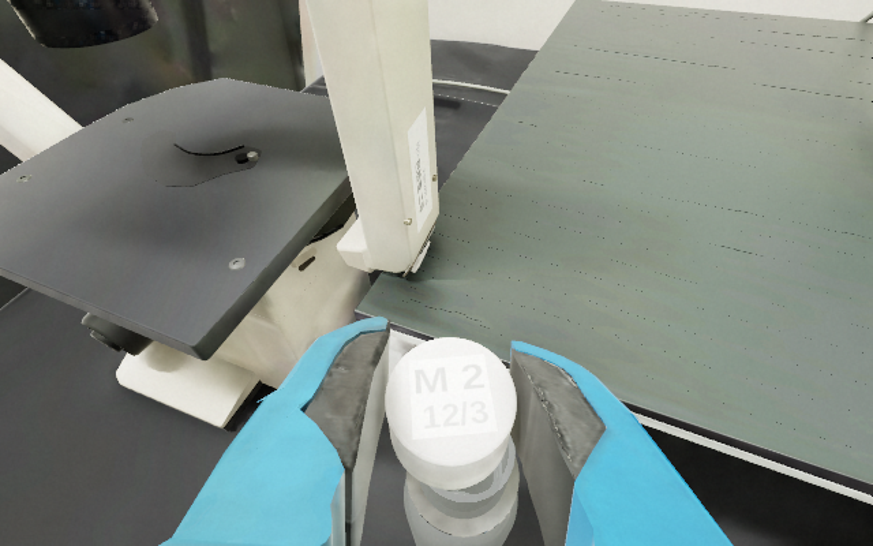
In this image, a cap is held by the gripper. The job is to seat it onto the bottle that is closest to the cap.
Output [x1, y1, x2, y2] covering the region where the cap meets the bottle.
[320, 300, 540, 520]
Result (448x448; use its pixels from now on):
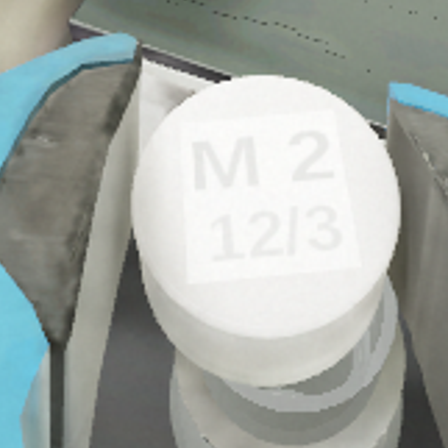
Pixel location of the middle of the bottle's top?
(293, 298)
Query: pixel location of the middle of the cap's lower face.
(263, 252)
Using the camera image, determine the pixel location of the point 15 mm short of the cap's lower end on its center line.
(264, 220)
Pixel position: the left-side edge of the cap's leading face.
(143, 243)
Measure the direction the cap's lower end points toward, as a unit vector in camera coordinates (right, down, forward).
[0.01, 0.62, 0.78]
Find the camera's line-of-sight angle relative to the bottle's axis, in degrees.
18.9°
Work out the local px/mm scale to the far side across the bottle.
6.0
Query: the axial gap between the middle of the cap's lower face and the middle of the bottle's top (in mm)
4.3 mm
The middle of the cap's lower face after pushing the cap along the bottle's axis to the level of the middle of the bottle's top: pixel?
(262, 261)
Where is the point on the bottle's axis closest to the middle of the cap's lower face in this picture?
(294, 289)
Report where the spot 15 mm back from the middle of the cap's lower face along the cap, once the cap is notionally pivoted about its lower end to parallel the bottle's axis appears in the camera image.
(263, 215)
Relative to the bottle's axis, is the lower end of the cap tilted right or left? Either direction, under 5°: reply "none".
none
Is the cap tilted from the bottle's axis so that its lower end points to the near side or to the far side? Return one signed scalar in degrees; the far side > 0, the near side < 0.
3.5
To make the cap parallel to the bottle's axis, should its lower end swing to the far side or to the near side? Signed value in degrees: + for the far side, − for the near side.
-3.5
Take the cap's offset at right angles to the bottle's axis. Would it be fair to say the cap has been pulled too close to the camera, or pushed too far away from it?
pushed
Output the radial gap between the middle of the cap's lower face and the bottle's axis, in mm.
8.0 mm
